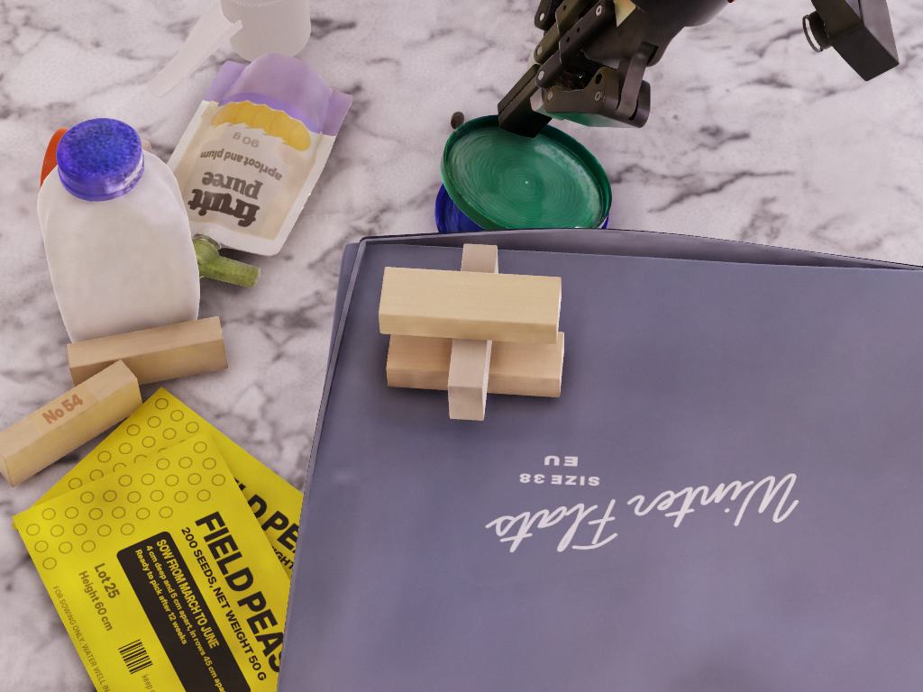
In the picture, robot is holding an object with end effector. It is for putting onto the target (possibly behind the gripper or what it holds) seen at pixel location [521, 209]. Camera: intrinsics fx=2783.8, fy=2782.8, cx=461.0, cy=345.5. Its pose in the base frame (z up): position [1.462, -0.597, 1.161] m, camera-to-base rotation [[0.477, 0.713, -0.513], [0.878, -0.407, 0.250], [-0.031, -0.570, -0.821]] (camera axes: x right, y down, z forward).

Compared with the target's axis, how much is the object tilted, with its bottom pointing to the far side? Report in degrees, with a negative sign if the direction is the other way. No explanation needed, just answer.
-8
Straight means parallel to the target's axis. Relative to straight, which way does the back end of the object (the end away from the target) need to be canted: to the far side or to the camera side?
Camera side
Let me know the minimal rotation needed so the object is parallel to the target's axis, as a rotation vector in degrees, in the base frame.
[19, -2, 0]
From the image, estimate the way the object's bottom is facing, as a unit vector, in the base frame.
[-0.04, -0.33, -0.94]
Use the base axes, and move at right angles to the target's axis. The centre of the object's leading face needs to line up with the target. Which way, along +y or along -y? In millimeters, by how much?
-y, 1.2 mm
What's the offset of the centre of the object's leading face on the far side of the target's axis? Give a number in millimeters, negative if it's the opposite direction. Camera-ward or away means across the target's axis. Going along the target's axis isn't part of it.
0.1
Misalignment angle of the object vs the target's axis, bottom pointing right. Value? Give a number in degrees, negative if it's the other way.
-18
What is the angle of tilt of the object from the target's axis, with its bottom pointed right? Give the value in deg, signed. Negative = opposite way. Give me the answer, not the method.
-18
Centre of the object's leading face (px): [523, 186]
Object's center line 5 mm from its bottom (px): [526, 179]
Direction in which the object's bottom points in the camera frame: [-0.28, 0.65, 0.71]
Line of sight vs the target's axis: 38°
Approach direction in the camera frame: [0.03, 0.57, 0.82]
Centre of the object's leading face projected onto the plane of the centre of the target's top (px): [524, 209]
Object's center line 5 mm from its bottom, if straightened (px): [523, 179]
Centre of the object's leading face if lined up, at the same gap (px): [521, 186]
